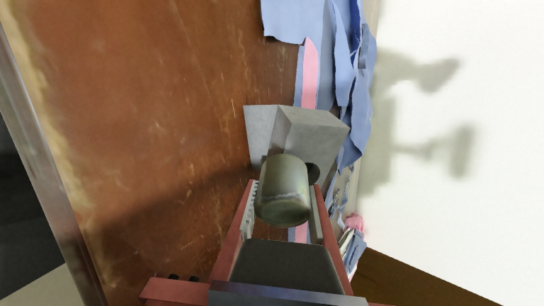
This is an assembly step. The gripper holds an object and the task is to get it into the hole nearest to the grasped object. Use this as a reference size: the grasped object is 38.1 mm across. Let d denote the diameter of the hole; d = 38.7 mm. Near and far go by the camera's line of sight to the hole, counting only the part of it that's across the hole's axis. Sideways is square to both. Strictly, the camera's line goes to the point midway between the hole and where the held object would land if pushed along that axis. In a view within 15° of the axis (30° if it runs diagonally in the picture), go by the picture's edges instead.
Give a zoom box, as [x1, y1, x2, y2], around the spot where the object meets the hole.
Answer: [160, 110, 320, 270]
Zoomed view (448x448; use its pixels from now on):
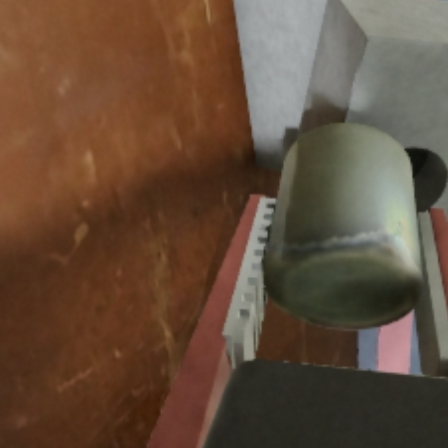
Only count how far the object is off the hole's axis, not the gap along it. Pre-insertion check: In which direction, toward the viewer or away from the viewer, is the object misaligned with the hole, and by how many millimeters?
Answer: Toward the viewer, 31.3 mm
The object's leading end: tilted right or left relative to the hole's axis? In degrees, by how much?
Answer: 17.7° right
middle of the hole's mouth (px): (397, 190)
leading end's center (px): (346, 168)
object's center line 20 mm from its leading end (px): (344, 221)
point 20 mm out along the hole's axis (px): (419, 232)
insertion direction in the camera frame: [-0.22, -0.57, 0.79]
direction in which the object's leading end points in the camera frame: [0.09, -0.63, 0.77]
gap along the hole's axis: 11.1 mm
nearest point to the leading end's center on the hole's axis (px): (409, 212)
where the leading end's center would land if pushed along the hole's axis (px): (337, 146)
